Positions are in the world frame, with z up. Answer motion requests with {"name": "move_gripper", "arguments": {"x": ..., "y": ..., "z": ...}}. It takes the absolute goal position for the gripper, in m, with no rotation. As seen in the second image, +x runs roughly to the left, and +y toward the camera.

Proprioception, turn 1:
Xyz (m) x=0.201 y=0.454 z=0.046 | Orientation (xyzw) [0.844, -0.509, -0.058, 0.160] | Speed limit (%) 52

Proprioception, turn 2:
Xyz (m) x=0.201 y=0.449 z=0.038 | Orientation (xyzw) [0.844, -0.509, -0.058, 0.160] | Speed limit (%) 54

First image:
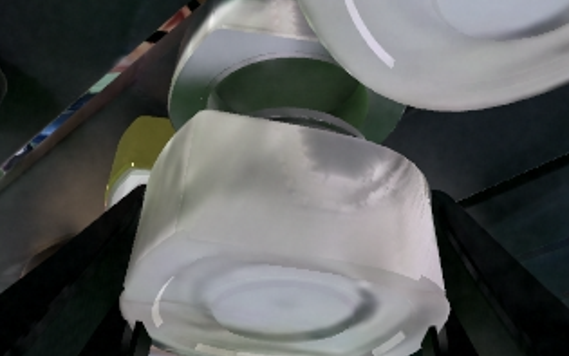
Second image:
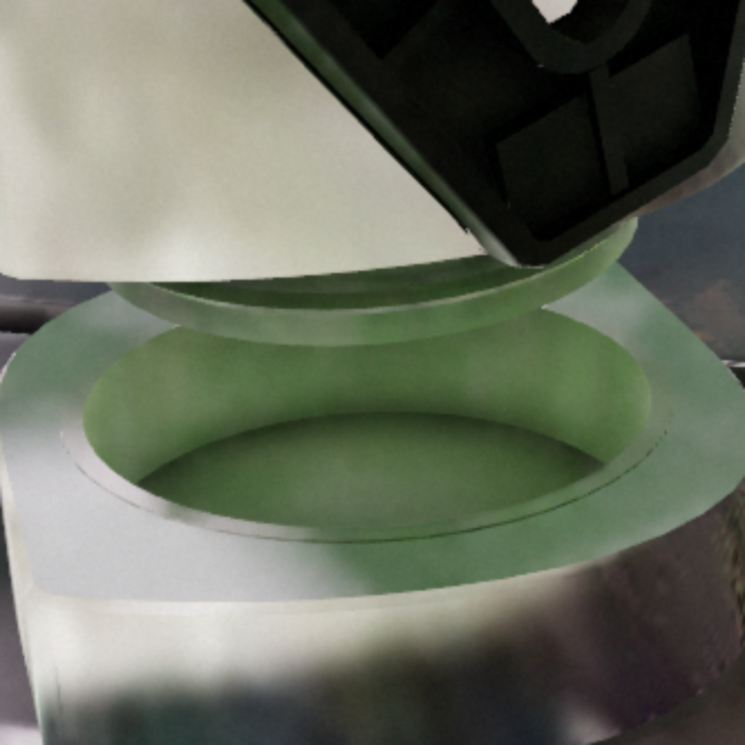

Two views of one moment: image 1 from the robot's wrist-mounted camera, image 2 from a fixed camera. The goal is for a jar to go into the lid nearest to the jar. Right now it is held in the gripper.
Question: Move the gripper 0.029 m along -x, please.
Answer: {"name": "move_gripper", "arguments": {"x": 0.172, "y": 0.449, "z": 0.038}}
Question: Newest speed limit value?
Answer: 54%
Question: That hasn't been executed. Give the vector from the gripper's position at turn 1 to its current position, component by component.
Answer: x=0.000 y=-0.005 z=-0.008
